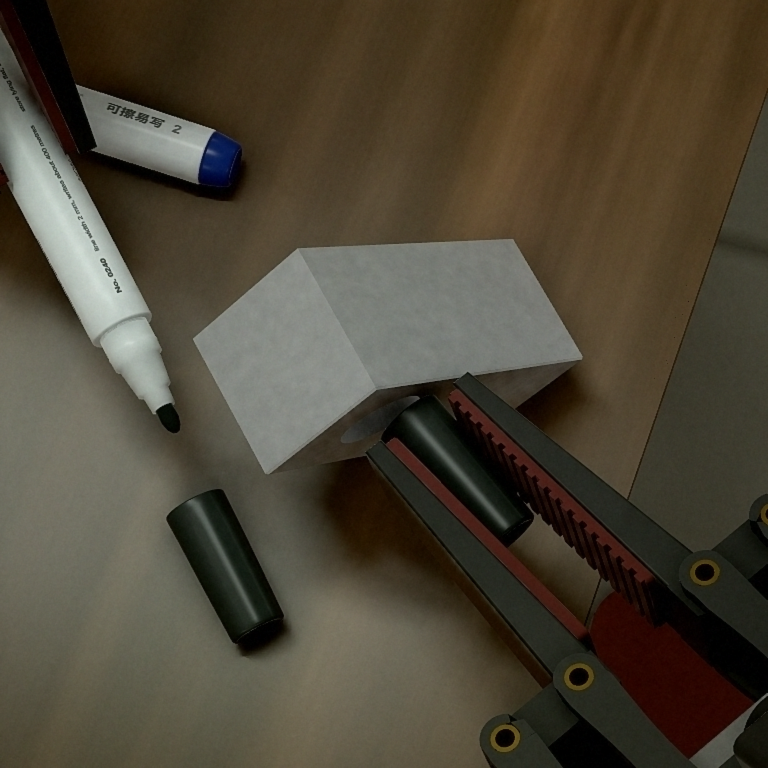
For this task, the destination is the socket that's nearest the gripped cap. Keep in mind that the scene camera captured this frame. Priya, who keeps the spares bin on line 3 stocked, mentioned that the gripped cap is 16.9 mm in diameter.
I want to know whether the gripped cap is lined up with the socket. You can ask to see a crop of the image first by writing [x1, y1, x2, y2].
[260, 330, 540, 610]
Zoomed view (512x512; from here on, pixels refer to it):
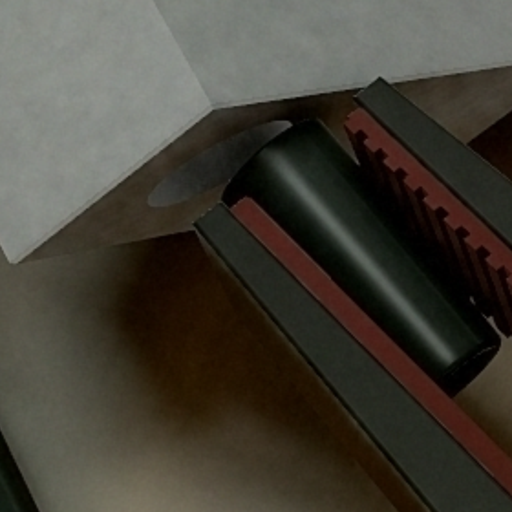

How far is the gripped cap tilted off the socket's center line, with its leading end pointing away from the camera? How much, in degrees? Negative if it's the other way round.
2

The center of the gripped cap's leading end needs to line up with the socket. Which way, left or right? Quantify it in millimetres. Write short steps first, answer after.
Leading end at [269, 161], socket at [219, 164]
Gap along the axis ≈ 2.4 mm
Pushed straight in, it lands at [261, 145]
Its miss has a component of 45.0 px right
Scale that way ≈ 7.77 px/mm
Offset = 45.0 / 7.77 = 5.8 mm
Answer: left, 5.8 mm

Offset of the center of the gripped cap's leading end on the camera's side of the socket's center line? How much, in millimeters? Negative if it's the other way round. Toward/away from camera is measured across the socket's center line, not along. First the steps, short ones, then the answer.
Leading end at [269, 161], socket at [219, 164]
Gap along the axis ≈ 2.4 mm
Pushed straight in, it lands at [261, 145]
Its miss has a component of 4.1 px away from the camera
Scale that way ≈ 1.78 px/mm
Offset = 4.1 / 1.78 = 2.3 mm
Answer: -2.3

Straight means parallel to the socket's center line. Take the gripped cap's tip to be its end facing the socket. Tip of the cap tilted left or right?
Left

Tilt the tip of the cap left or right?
Right
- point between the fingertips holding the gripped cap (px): [323, 213]
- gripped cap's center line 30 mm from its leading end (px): [419, 334]
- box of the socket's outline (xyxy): [147, 120, 291, 207]
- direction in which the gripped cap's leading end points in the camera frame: [-0.63, -0.73, 0.28]
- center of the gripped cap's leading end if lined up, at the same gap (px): [228, 179]
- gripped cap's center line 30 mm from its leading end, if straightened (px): [382, 362]
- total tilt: 11 degrees
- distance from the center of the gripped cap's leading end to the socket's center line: 6.2 mm
